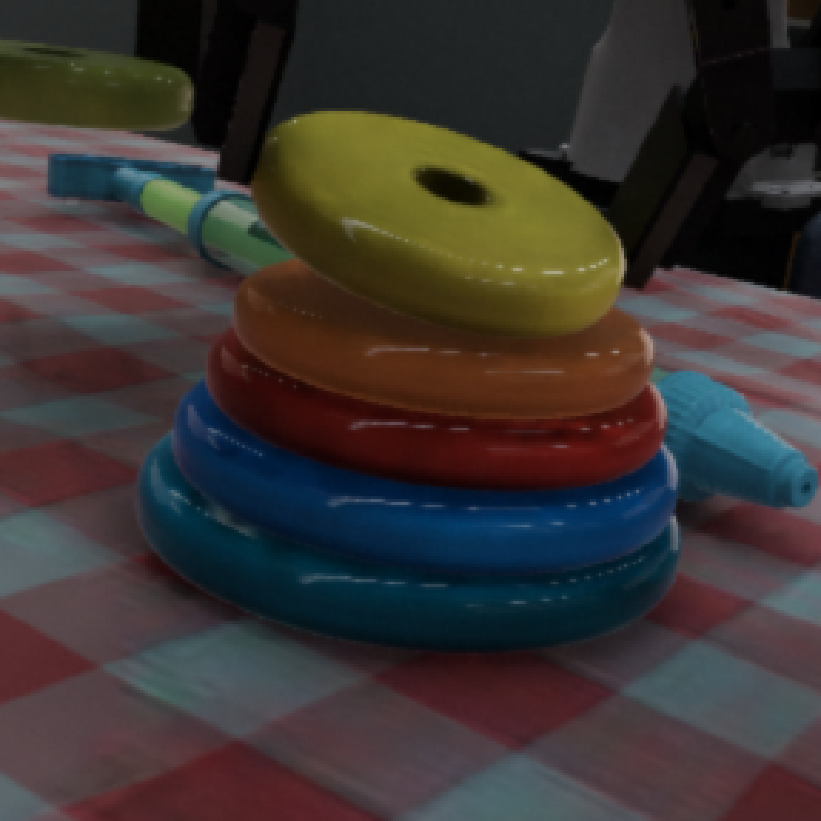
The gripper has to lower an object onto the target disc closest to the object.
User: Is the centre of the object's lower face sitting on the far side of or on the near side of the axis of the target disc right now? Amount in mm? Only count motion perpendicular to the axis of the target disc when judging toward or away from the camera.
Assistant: Hard to tell from this view: somewhere between 16.0 mm to the near side and 3.0 mm to the near side. I'd look again from closer, or from another side.
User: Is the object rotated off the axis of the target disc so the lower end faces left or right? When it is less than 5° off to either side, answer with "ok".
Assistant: left
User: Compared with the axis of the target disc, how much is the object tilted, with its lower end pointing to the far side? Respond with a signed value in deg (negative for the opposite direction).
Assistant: 12.4
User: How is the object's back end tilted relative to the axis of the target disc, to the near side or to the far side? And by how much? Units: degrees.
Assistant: near side, 12.4°
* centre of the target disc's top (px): (449, 299)
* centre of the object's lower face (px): (431, 248)
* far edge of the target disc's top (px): (452, 262)
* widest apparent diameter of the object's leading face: 365 px
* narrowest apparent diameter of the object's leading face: 139 px
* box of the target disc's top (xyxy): [246, 253, 647, 355]
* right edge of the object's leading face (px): (600, 303)
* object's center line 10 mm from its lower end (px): (446, 204)
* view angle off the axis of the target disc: 77.9°
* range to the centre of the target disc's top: 27.8 cm
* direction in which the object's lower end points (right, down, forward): [-0.32, 0.81, 0.49]
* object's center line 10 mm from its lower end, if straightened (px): (437, 199)
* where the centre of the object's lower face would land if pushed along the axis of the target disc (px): (424, 301)
